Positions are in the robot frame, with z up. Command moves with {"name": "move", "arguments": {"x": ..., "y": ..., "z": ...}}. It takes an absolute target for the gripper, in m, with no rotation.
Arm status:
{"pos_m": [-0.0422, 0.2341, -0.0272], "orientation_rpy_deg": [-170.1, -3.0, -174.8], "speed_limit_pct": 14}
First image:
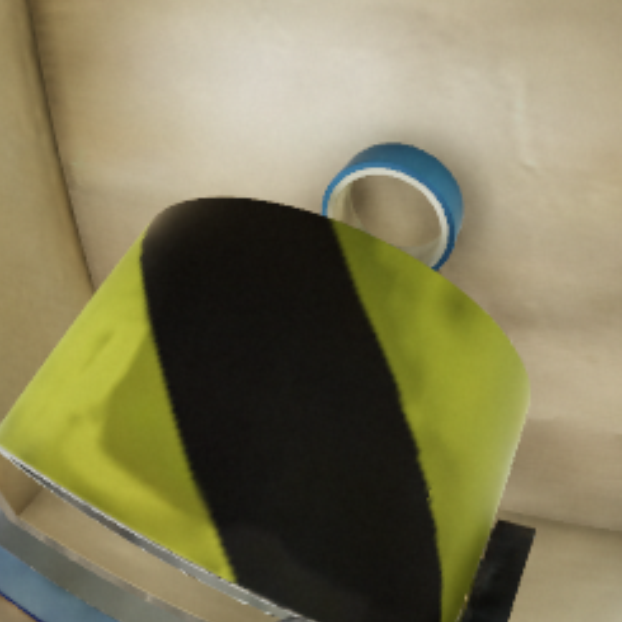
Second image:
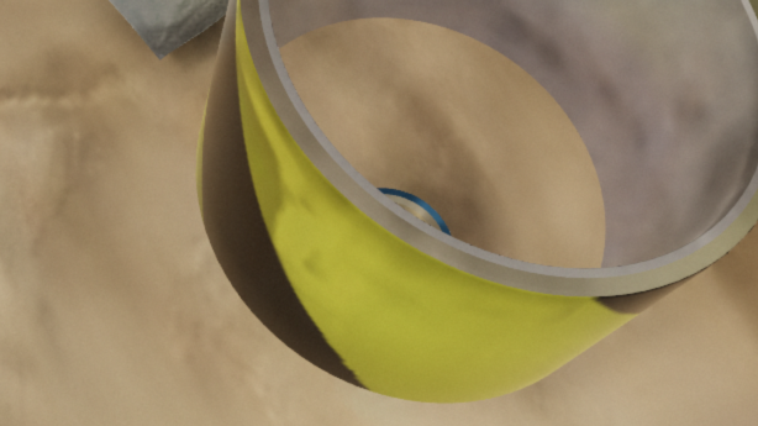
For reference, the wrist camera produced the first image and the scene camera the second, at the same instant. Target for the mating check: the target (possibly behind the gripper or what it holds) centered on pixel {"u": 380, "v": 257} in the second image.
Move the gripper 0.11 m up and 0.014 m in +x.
{"name": "move", "arguments": {"x": -0.0282, "y": 0.2341, "z": 0.0828}}
